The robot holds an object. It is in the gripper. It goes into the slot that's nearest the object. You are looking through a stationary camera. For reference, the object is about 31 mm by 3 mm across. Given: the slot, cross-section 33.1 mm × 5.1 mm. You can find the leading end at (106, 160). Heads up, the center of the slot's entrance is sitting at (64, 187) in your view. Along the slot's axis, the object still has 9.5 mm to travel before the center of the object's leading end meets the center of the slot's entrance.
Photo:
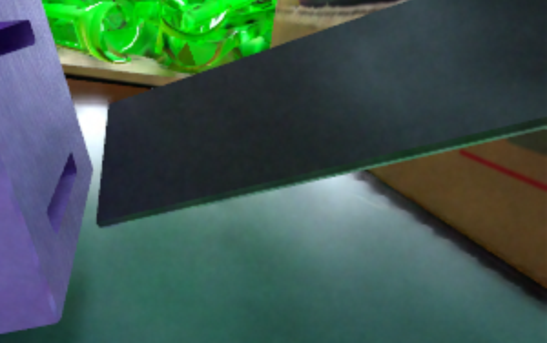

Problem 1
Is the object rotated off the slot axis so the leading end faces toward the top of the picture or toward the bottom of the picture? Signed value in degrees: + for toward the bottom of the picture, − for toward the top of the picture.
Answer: +2
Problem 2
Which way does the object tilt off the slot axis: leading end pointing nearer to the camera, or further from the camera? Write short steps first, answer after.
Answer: If it were straight, the object would be seen about 83° from end-on
It's seen about 70° from end-on
Its rear end leans 83 - 70 = 13° nearer to the camera, so its leading end points further from the camera
=> Further
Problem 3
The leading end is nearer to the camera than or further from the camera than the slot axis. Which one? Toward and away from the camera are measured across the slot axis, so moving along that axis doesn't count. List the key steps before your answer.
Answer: Leading end at (106, 160), slot at (64, 187)
Gap along the axis ≈ 9.5 mm
Pushed straight in, it lands at (57, 173)
Its miss has a component of 3.7 px nearer to the camera
Scale that way ≈ 1.22 px/mm
Offset = 3.7 / 1.22 = 3.0 mm
=> Nearer
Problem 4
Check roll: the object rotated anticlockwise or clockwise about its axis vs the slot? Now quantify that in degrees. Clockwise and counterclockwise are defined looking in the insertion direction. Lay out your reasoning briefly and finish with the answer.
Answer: Across its leading end, its midline runs from (102, 155) to (109, 166)
Matched to the slot, that would run from (103, 153) to (109, 167)
So it's rolled about 24° anticlockwise
=> Anticlockwise, 24°
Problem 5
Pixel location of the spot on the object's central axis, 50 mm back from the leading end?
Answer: (429, 66)
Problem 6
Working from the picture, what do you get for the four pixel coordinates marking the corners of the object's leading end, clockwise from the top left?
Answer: (108, 104), (114, 114), (103, 233), (95, 222)
